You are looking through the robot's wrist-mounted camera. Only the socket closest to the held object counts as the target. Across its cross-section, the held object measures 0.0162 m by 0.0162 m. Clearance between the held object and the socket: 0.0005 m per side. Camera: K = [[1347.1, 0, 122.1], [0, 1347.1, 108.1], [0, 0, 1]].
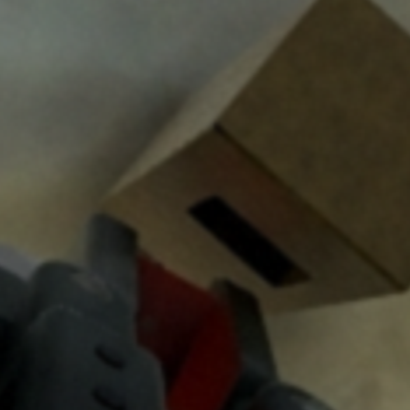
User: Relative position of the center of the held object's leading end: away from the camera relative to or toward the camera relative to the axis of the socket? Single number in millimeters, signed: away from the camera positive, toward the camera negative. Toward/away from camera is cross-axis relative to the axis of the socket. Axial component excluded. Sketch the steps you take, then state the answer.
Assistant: Leading end at (161, 277), socket at (246, 243)
Gap along the axis ≈ 9.8 mm
Pushed straight in, it lands at (204, 224)
Its miss has a component of 12.1 px away from the camera
Scale that way ≈ 1.86 px/mm
Offset = 12.1 / 1.86 = 6.5 mm
Answer: 6.5
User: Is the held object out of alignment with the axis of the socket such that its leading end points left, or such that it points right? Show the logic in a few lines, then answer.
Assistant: Leading end at (161, 277)
10 mm back along its center line: (129, 342)
If it were straight, that would be at (115, 333)
The difference has a component of 15.9 px right
At about 7.35 px/mm, that's 15.9 / 7.35 = 2.2 mm
Its tail end leans asin(2.2 / 10) = 13° that way, so its leading end points left
Answer: left
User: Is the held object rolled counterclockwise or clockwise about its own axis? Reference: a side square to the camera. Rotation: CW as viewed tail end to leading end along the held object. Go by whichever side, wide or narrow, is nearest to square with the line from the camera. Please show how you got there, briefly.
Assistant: Across its leading end, its midline runs from (110, 250) to (210, 304)
Square to the camera, that would run from (109, 251) to (212, 303)
So it's rolled about 9° clockwise
Answer: clockwise
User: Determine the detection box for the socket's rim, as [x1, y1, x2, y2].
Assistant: [183, 193, 314, 289]
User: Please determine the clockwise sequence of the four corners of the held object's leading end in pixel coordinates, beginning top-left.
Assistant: (99, 257), (122, 242), (227, 299), (196, 309)
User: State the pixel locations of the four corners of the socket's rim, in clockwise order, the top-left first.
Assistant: (183, 209), (215, 193), (314, 279), (274, 289)
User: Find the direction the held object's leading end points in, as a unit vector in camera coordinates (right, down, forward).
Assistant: [0.45, -0.84, 0.30]
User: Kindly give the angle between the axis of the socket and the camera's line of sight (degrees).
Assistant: 75°
